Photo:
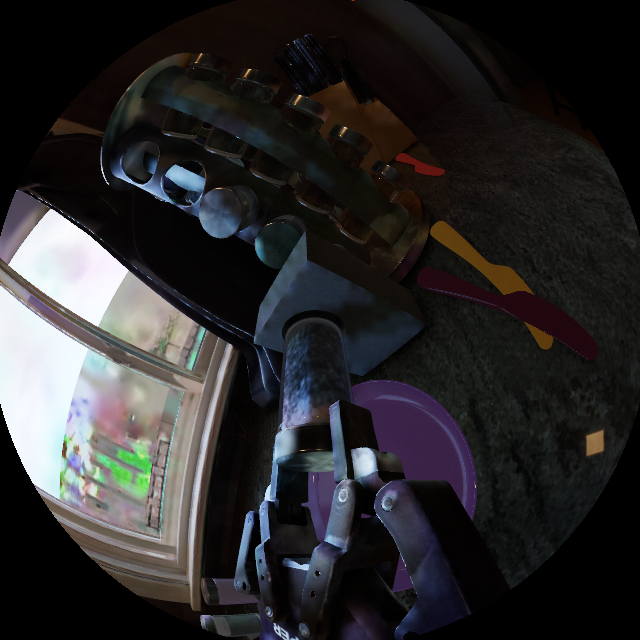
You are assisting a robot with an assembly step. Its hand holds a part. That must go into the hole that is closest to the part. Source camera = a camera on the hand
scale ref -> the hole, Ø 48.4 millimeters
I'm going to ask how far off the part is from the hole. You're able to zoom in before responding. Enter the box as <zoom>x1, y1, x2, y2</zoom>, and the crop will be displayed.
<zoom>130, 220, 410, 500</zoom>
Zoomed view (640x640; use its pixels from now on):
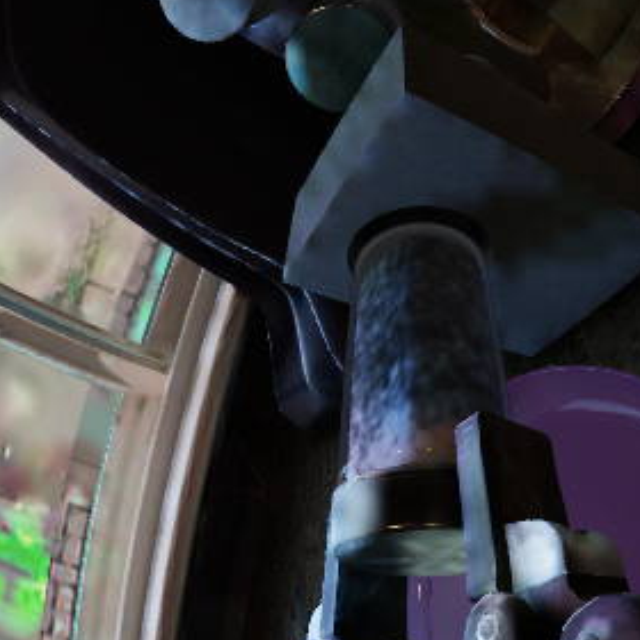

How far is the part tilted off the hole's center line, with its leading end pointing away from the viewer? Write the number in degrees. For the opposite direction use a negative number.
6

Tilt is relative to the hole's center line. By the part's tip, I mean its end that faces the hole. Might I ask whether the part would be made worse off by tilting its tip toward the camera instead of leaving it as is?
No
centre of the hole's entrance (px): [420, 259]
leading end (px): [420, 269]
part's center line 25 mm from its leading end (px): [422, 328]
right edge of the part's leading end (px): [484, 265]
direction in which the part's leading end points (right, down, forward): [-0.05, -0.63, 0.77]
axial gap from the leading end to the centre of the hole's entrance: 4.3 mm
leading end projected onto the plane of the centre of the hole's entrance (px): [419, 259]
